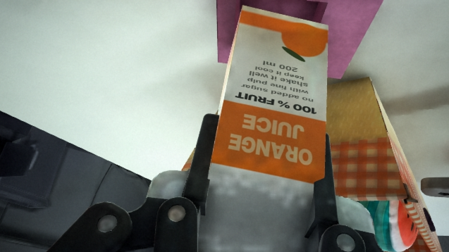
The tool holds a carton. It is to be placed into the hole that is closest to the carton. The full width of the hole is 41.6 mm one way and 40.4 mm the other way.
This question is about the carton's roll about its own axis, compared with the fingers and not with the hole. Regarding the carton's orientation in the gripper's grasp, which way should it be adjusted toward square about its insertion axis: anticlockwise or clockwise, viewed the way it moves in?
Anticlockwise

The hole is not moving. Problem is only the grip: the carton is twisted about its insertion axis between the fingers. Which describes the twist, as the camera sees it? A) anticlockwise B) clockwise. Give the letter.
B

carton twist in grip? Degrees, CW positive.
+6°

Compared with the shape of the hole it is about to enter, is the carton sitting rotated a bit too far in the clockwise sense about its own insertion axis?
Yes

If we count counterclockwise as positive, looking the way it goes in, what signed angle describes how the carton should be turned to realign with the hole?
8°

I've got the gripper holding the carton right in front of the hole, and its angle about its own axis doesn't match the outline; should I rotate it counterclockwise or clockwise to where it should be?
Rotate it 8° counterclockwise.
